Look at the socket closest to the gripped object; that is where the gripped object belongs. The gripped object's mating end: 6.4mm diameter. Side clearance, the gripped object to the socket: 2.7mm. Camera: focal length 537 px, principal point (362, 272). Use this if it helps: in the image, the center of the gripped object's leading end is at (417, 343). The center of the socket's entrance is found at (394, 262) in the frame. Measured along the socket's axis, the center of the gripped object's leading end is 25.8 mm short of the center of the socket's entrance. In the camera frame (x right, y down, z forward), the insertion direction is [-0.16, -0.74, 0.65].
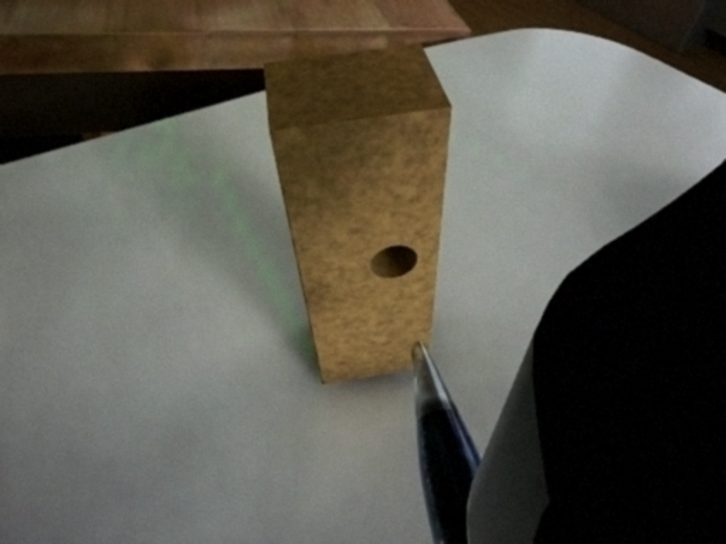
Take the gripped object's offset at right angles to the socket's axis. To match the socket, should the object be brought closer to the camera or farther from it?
Farther

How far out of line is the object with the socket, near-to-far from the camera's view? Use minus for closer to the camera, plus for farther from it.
-2.5 mm

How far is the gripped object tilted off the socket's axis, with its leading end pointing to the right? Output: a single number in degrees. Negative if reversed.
0

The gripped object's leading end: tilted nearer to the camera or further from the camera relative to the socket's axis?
Further

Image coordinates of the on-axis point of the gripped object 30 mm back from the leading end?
(453, 478)

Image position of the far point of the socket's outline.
(398, 276)

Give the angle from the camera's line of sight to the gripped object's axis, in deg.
52°

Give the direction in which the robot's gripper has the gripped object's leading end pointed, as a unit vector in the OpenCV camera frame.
[-0.13, -0.67, 0.73]

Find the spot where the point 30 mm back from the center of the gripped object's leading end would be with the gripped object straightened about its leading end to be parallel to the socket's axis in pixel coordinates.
(456, 486)

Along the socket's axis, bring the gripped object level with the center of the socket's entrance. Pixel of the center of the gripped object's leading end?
(393, 255)

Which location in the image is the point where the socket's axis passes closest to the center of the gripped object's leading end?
(417, 350)

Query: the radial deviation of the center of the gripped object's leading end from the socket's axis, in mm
2.5 mm
